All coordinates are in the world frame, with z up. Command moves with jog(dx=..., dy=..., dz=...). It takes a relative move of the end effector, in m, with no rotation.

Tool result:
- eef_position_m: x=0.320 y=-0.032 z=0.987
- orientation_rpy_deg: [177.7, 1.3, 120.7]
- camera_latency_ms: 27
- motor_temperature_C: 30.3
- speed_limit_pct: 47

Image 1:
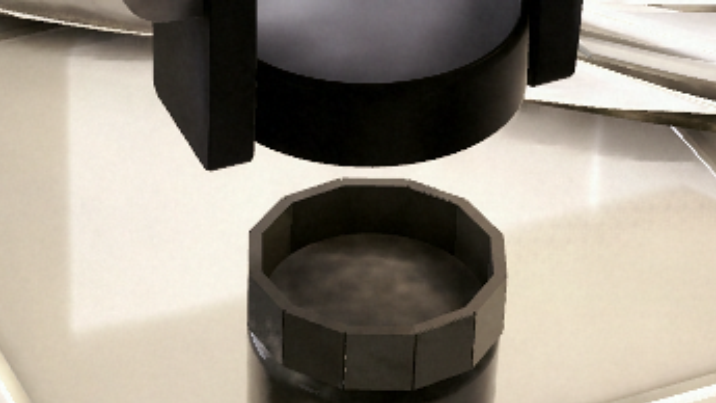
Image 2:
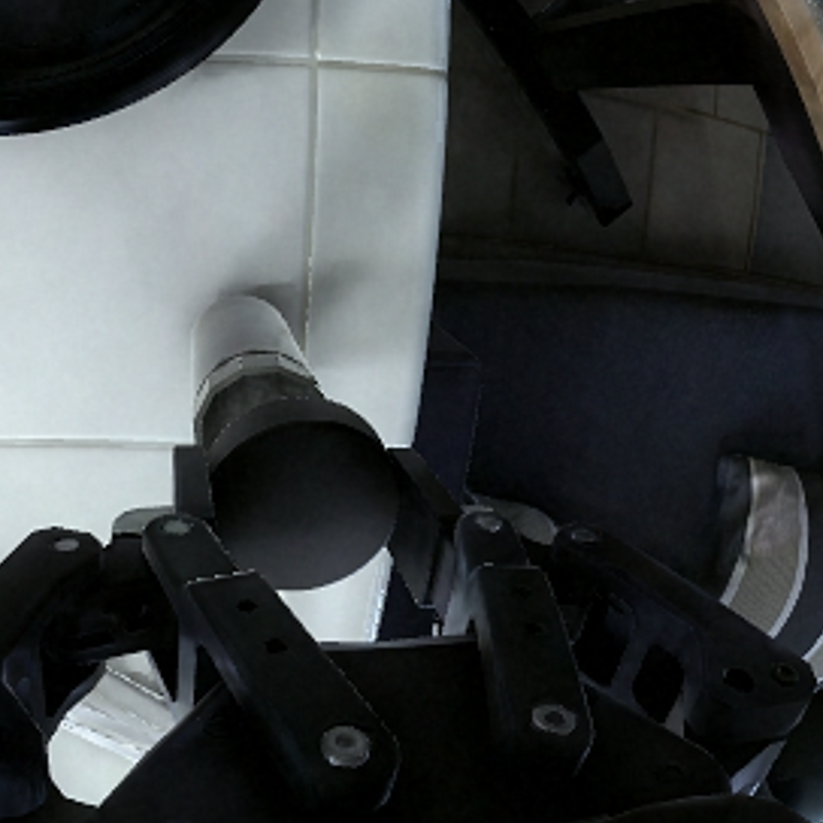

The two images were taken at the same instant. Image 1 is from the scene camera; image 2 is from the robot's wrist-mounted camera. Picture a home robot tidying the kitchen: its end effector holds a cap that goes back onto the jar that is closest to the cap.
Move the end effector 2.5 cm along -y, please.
jog(dx=0.000, dy=-0.025, dz=0.000)
